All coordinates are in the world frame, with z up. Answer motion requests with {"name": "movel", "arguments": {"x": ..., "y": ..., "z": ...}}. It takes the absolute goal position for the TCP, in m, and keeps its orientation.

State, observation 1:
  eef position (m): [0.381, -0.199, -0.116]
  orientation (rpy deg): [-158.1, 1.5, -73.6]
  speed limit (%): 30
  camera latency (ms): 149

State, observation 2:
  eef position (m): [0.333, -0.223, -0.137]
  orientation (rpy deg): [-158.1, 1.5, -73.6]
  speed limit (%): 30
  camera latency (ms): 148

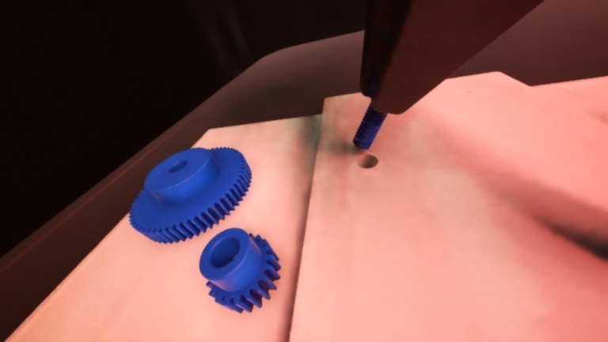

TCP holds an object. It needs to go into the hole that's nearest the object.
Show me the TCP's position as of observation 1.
[0.381, -0.199, -0.116]
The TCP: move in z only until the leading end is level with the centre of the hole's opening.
{"name": "movel", "arguments": {"x": 0.333, "y": -0.223, "z": -0.141}}
